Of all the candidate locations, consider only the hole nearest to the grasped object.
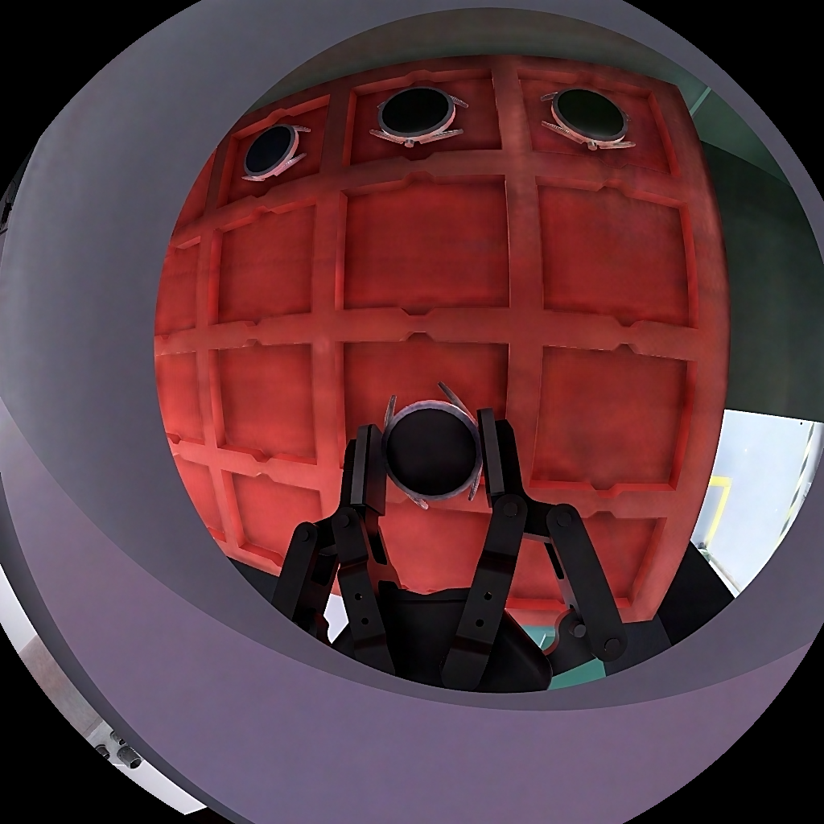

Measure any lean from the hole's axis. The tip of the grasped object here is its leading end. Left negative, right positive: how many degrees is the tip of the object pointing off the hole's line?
-3.1°
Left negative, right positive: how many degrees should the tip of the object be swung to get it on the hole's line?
3.1°
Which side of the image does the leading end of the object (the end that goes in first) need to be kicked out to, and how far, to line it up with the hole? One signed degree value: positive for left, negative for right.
-3.1°
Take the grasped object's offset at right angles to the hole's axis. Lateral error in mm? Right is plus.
12 mm
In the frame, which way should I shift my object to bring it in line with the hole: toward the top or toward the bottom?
top
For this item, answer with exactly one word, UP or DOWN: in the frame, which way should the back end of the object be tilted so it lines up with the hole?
DOWN
